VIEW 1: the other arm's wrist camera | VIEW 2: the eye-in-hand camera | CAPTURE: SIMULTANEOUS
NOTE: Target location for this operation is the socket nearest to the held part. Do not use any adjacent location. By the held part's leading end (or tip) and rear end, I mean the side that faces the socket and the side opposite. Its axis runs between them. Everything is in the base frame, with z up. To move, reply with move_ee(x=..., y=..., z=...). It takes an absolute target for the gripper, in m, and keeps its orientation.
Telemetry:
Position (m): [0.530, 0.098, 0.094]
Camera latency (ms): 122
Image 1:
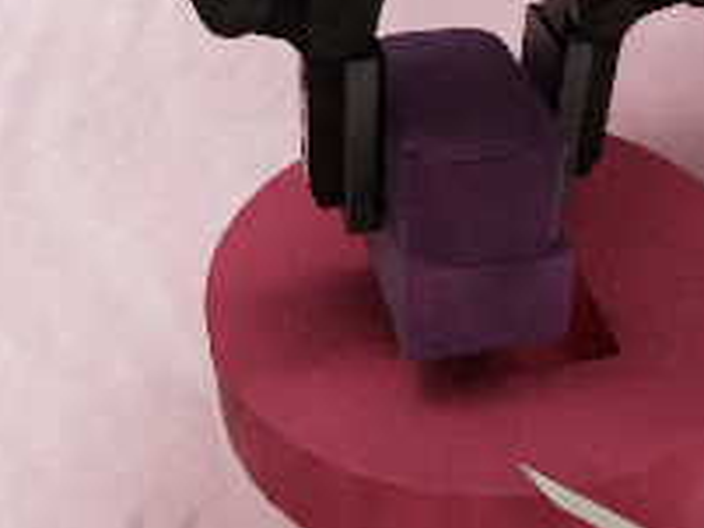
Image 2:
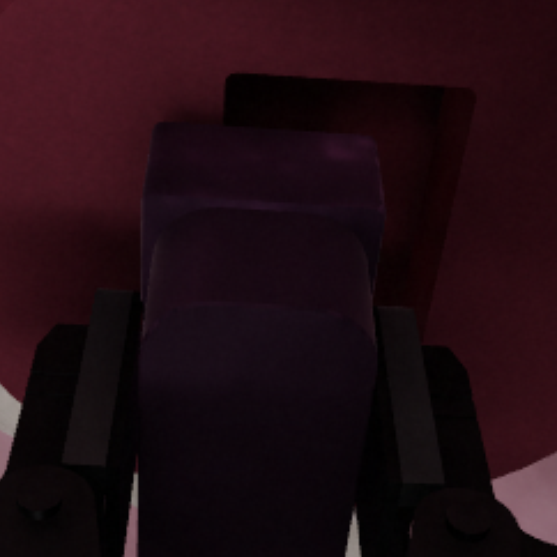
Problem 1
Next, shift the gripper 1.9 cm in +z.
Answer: move_ee(x=0.530, y=0.098, z=0.113)
